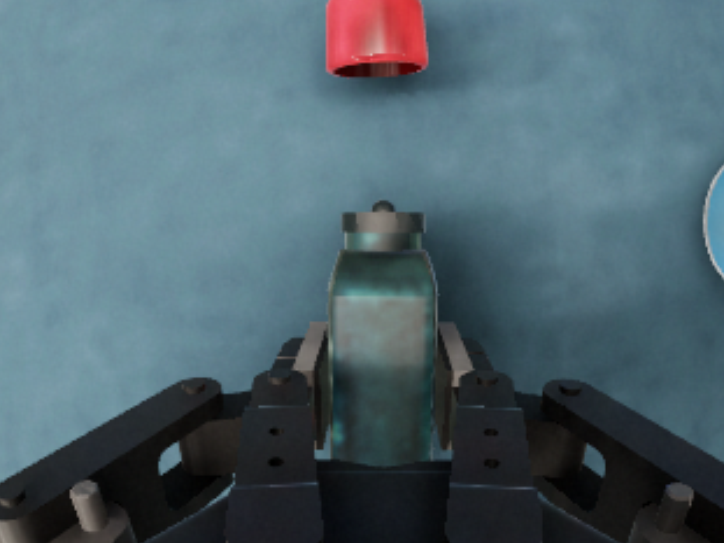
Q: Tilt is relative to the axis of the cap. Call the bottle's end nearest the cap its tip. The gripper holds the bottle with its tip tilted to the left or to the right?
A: The tip is tilted to the right.

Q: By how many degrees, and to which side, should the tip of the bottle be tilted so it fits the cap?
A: 3.1° to the left

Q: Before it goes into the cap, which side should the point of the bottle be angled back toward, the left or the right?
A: It should be angled back toward the left.

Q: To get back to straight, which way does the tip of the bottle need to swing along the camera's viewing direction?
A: Toward the camera

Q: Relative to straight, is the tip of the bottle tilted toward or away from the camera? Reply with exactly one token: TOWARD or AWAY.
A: AWAY

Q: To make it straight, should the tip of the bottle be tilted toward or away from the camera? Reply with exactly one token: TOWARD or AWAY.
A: TOWARD
